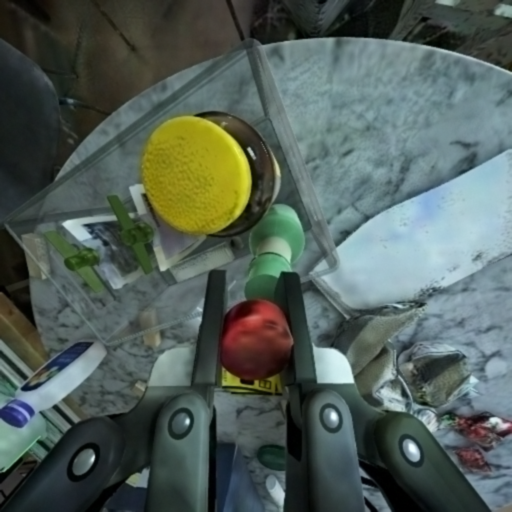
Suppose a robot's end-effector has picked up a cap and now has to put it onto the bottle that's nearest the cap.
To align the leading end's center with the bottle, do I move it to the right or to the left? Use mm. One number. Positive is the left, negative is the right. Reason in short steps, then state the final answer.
Leading end at (254, 326), bottle at (266, 294)
Gap along the axis ≈ 24.9 mm
Pushed straight on, it lands at (262, 291)
Its miss has a component of 4.4 px to the left
Scale that way ≈ 2.07 px/mm
Offset = 4.4 / 2.07 = 2.1 mm
Answer: -2.1
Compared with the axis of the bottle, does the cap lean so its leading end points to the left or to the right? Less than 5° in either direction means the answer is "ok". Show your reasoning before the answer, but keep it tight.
Leading end at (254, 326)
10 mm back along its center line: (255, 347)
If it were straight, that would be at (249, 347)
The difference has a component of 5.6 px to the right
At about 3.12 px/mm, that's 5.6 / 3.12 = 1.8 mm
Its back end leans asin(1.8 / 10) = 10° that way, so its leading end points to the left
Answer: Left
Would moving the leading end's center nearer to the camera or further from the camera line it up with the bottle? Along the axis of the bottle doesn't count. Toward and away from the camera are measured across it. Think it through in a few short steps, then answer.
Leading end at (254, 326), bottle at (266, 294)
Gap along the axis ≈ 24.9 mm
Pushed straight on, it lands at (262, 291)
Its miss has a component of 2.0 px nearer to the camera
Scale that way ≈ 1.78 px/mm
Offset = 2.0 / 1.78 = 1.1 mm
Answer: Further
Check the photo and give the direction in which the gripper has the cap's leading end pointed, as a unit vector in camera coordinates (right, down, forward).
[-0.04, -0.35, 0.94]
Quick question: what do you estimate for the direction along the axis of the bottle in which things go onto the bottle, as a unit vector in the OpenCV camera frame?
[0.14, -0.35, 0.92]
